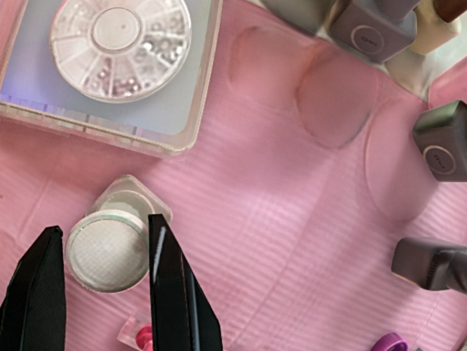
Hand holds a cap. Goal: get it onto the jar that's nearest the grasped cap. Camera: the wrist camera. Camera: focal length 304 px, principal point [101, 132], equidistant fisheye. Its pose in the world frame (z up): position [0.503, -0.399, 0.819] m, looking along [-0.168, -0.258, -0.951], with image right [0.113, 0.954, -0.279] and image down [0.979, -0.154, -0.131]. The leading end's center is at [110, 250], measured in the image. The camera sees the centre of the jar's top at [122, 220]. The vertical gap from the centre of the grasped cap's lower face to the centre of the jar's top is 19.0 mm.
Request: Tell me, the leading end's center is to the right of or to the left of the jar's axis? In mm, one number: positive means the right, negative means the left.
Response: 0
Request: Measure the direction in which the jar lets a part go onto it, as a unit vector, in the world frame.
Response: [0.00, 0.00, -1.00]
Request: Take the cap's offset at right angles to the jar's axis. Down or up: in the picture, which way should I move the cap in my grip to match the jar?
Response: up
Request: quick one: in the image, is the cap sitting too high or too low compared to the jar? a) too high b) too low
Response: b
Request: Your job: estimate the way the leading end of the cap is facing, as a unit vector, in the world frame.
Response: [-0.05, -0.08, -1.00]
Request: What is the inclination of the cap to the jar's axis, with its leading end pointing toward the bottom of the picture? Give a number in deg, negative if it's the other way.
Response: -2
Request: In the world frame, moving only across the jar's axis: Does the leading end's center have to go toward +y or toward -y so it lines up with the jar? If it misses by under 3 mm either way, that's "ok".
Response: ok
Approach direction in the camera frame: [0.28, 0.13, 0.95]
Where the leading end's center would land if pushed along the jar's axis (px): [122, 239]
